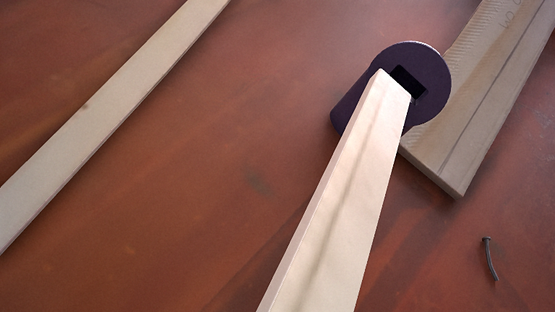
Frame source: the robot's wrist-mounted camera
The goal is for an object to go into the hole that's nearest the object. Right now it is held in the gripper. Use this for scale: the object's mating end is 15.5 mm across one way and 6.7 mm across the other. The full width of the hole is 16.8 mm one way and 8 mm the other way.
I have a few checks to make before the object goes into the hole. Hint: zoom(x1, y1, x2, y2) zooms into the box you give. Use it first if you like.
zoom(350, 30, 470, 150)
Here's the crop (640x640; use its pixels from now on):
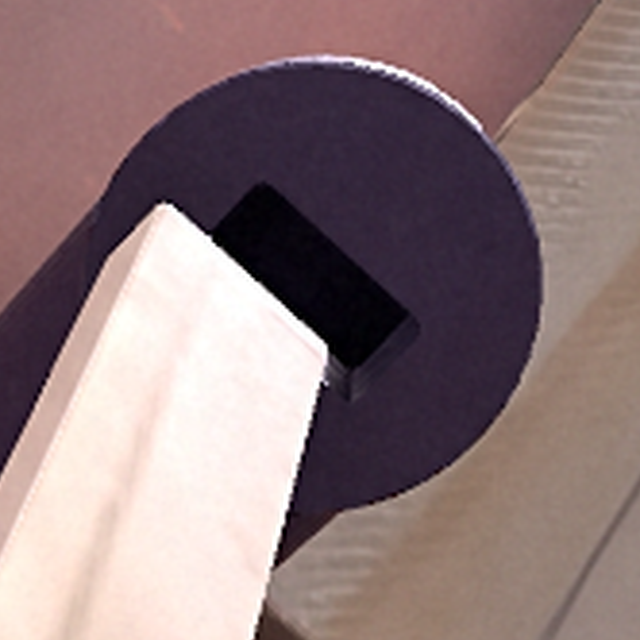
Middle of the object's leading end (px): (217, 304)
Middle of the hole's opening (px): (306, 292)
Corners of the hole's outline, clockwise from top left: (262, 175), (428, 329), (350, 406), (187, 255)
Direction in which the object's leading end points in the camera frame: [0.29, -0.40, 0.87]

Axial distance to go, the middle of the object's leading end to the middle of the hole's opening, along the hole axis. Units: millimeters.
Can't tell exactly when looking along the axis: probably 18 to 42 mm. A side view would help.
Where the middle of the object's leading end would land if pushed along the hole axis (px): (233, 274)
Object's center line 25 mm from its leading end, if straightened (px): (196, 343)

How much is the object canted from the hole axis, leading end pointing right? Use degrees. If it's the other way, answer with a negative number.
3

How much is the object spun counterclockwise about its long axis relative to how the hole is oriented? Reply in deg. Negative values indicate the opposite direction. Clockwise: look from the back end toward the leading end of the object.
-1

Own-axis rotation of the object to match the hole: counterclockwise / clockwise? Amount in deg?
1° counterclockwise

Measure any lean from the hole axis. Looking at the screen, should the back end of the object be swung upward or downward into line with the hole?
upward

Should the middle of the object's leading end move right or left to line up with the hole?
Right

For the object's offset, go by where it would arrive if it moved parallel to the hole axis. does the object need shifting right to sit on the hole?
yes

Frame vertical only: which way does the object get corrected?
Toward the bottom

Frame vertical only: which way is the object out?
Toward the top
